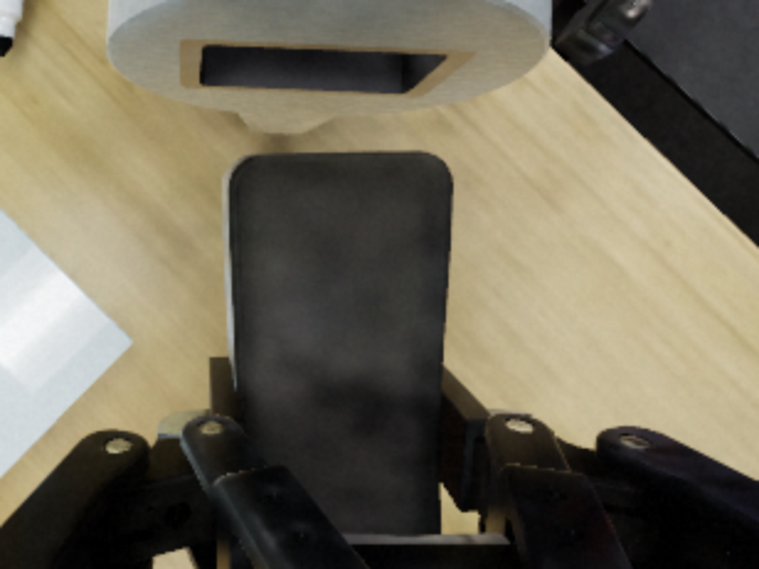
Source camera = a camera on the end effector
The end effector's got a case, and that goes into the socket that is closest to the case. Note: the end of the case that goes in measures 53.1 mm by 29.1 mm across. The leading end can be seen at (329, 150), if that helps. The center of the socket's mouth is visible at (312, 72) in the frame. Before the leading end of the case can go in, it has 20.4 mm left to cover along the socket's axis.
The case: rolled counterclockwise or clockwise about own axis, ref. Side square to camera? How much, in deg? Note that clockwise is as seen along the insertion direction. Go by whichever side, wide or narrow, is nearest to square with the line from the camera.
Clockwise, 11.2 deg

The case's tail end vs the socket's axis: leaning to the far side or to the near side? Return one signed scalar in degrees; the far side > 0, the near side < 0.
7.6

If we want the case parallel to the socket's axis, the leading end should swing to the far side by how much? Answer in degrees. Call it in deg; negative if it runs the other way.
7.6

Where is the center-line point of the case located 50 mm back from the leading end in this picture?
(328, 347)

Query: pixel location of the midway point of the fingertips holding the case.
(319, 385)

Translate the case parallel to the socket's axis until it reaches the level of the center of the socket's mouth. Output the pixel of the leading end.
(332, 69)

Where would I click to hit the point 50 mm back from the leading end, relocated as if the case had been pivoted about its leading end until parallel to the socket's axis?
(321, 352)

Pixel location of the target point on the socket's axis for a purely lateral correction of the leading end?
(309, 151)
